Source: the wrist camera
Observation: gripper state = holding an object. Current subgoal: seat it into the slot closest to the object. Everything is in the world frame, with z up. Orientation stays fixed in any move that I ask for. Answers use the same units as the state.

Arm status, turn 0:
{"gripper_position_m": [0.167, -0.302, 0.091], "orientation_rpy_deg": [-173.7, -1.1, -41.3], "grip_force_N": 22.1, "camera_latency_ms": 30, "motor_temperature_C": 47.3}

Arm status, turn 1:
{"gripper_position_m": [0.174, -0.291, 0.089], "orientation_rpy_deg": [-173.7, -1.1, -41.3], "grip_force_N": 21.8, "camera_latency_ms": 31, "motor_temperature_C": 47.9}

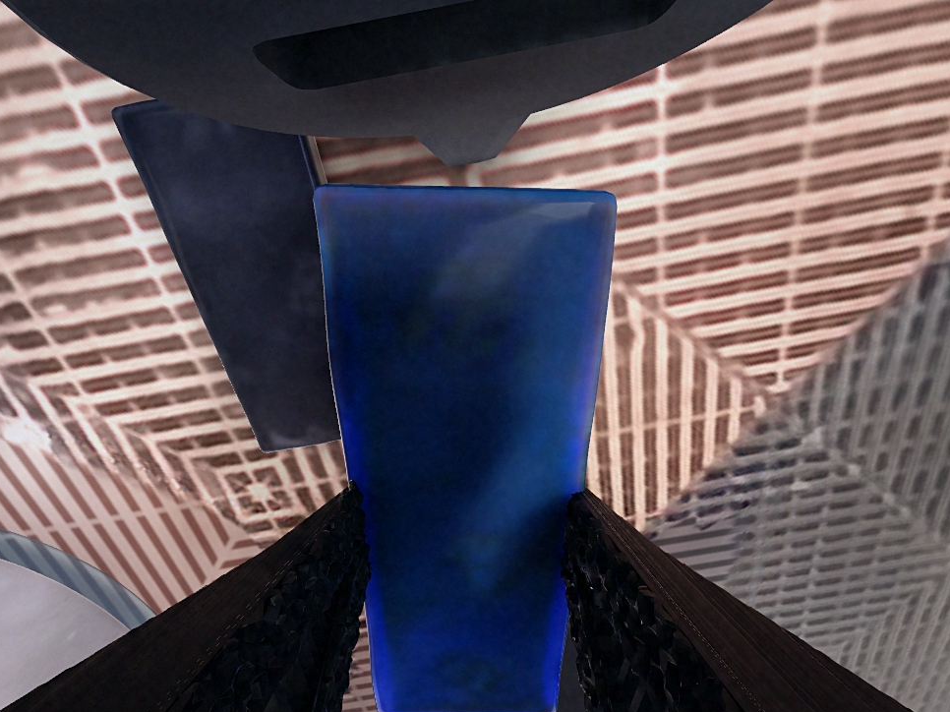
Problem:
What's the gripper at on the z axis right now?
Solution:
0.089

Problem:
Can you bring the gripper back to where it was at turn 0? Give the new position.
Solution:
[0.167, -0.302, 0.091]
